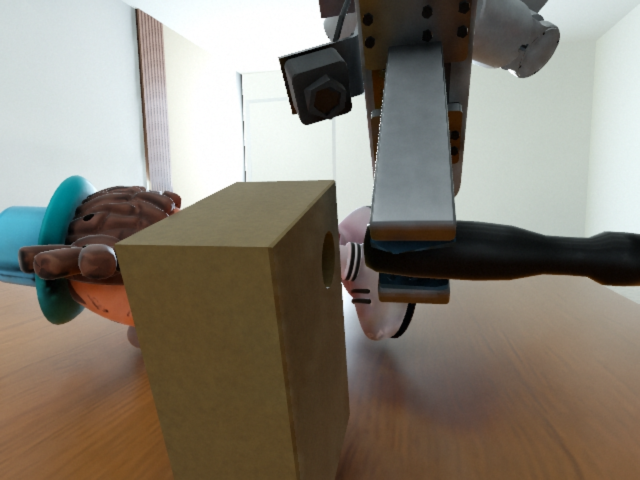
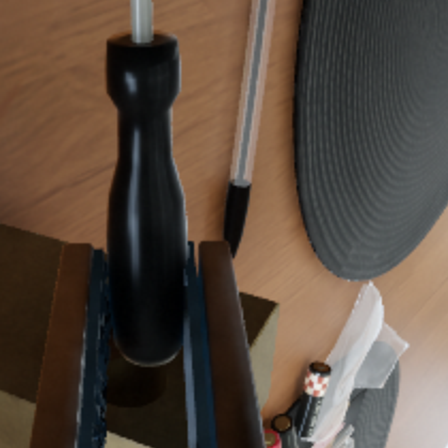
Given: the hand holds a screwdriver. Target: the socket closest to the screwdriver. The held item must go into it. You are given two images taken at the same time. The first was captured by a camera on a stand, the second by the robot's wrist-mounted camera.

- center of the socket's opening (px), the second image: (130, 381)
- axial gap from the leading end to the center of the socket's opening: 10.2 mm
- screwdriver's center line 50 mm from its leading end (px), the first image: (569, 255)
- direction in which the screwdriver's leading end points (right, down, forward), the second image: [0.03, 0.81, 0.59]

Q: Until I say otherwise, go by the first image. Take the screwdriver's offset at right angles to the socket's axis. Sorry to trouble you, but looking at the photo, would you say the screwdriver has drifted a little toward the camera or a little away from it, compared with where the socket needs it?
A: toward

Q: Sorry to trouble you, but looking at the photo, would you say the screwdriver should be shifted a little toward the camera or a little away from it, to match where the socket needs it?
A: away
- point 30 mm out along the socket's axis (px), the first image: (438, 262)
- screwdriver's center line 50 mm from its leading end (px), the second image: (144, 127)
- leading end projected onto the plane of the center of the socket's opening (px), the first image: (327, 244)
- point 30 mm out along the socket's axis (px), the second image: (127, 268)
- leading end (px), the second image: (149, 352)

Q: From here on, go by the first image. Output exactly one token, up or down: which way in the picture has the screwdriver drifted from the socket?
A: up

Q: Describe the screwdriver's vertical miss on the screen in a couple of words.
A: Too far up
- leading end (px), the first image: (363, 244)
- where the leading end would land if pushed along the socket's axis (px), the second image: (150, 387)
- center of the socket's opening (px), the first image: (328, 259)

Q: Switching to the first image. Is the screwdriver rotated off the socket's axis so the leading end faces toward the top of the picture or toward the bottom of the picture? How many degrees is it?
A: up, 2.3 deg

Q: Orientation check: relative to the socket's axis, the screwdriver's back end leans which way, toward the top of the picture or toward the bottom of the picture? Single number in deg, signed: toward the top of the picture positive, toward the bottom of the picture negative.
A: -2.3

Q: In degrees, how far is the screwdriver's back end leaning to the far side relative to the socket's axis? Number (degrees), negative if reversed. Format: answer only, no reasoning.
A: -1.3
